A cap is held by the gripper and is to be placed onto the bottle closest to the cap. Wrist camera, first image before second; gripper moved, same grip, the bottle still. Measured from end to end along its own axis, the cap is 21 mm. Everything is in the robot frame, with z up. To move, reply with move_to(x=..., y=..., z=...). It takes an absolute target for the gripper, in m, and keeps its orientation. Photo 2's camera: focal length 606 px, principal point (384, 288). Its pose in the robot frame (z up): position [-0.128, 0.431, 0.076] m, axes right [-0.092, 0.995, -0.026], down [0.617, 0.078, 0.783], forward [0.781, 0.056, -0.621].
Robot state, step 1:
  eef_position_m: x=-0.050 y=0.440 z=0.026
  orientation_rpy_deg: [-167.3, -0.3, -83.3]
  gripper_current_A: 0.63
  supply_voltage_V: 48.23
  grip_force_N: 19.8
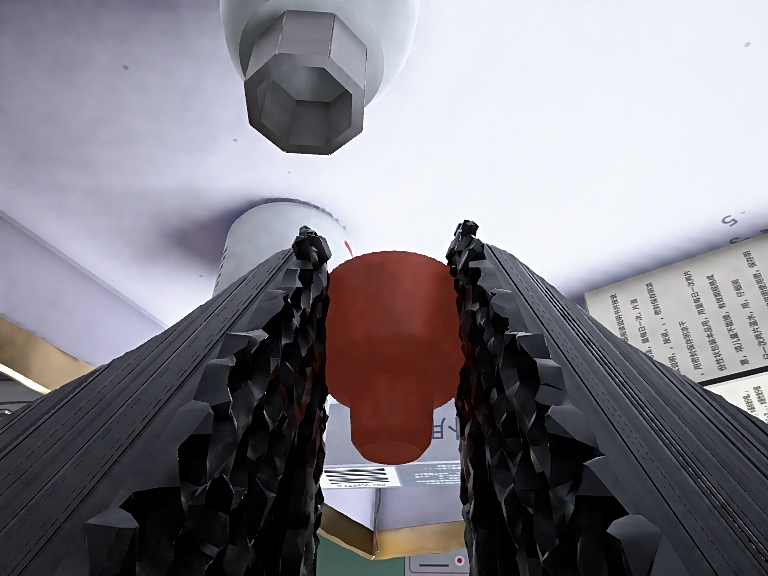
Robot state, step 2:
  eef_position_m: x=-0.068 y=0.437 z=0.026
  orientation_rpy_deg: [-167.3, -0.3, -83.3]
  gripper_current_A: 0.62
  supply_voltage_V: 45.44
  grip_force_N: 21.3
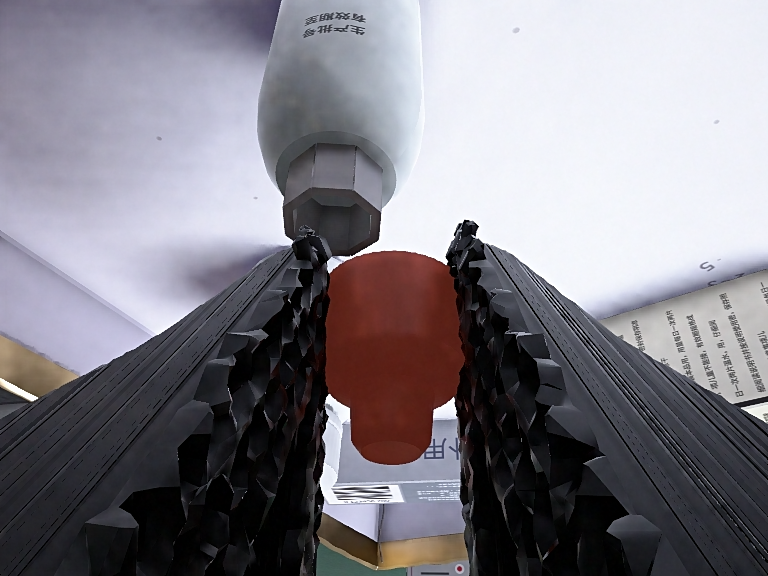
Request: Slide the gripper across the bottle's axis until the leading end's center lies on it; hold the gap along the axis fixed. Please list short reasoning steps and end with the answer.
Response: Now at x=-0.068 y=0.437 z=0.026
Move by x=-0.001 y=-0.009 z=0.000
x: -0.068 - 0.001 = -0.069
y: 0.437 - 0.009 = 0.428
z: 0.026 + 0.000 = 0.026
Answer: move_to(x=-0.069, y=0.428, z=0.026)
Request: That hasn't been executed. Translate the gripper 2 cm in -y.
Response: move_to(x=-0.068, y=0.417, z=0.026)
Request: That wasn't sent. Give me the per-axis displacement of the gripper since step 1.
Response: x=-0.018 y=-0.003 z=0.000
